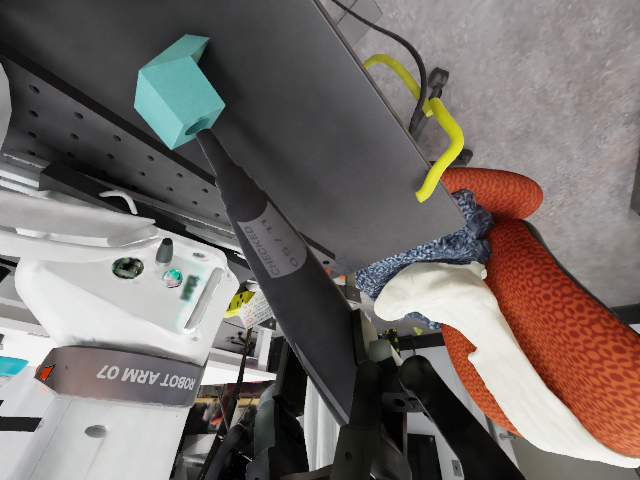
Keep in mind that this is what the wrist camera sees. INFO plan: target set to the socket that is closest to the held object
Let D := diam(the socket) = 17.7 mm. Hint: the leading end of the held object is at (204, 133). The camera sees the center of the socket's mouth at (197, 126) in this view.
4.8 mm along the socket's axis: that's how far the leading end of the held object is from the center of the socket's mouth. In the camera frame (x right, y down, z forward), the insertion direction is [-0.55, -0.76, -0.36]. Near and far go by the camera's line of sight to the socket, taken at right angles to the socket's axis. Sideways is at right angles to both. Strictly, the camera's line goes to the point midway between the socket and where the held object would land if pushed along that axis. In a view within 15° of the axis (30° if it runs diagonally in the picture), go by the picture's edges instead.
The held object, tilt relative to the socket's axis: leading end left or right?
right
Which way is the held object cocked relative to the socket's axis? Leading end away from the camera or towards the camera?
away
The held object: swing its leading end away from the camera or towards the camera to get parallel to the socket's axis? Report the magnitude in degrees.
towards, 17°
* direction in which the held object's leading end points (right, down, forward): [-0.51, -0.86, -0.06]
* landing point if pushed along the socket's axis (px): (198, 126)
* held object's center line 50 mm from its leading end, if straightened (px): (256, 201)
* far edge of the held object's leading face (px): (206, 137)
